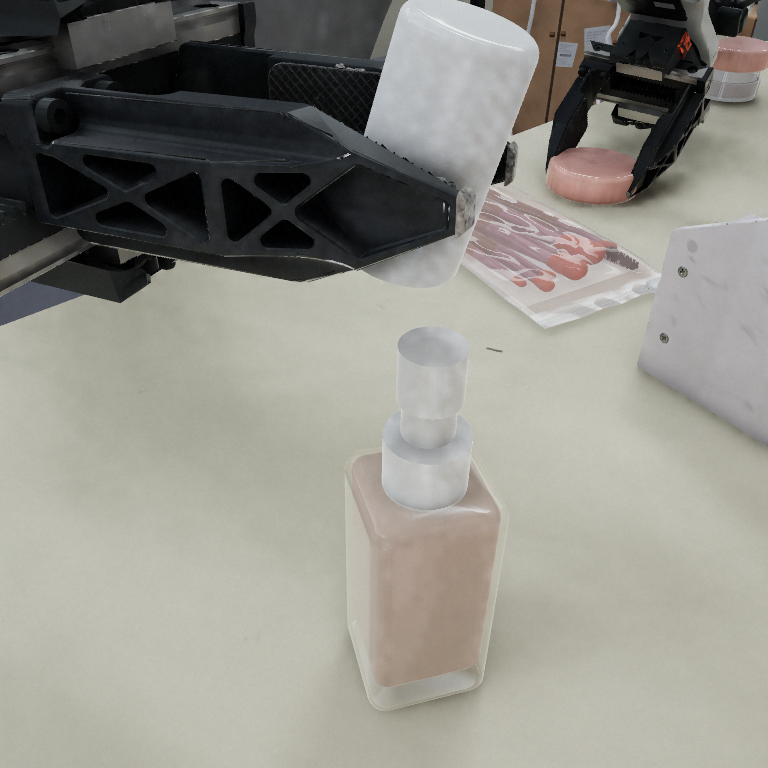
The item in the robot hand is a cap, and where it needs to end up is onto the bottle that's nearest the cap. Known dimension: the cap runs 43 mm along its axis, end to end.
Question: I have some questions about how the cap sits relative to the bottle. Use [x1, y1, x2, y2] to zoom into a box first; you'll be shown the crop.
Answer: [180, 0, 650, 470]
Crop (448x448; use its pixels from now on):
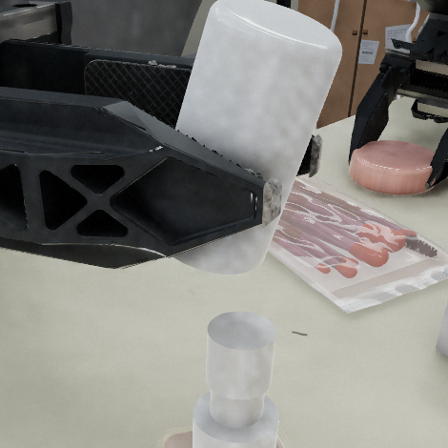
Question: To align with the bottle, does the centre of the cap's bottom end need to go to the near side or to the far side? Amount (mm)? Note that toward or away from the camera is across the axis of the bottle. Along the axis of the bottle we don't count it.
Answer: Near side, 4.3 mm
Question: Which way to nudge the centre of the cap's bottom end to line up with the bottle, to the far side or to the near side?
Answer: Near side
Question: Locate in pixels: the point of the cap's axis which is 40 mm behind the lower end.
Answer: [275, 35]
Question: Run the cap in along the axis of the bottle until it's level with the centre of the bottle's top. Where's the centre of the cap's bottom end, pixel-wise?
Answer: [204, 313]
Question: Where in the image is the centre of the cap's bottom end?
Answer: [206, 239]
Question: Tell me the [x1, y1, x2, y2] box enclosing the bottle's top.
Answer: [207, 307, 276, 346]
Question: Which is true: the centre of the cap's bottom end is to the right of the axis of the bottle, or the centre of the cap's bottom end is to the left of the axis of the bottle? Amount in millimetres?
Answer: Left, 7.9 mm
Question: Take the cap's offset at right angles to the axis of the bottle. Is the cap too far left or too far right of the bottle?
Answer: left
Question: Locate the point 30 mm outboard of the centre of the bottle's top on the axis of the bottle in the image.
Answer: [250, 191]
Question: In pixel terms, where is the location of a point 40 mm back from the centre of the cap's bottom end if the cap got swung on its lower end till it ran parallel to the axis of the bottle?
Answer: [213, 22]
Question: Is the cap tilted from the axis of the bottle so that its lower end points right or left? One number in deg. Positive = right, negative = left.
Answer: -15
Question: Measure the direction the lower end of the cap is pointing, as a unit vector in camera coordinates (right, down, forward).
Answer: [-0.27, 0.73, 0.62]
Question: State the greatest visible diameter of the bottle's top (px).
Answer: 69 px
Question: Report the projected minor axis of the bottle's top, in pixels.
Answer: 38 px
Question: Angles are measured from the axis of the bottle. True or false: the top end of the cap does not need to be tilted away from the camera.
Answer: False
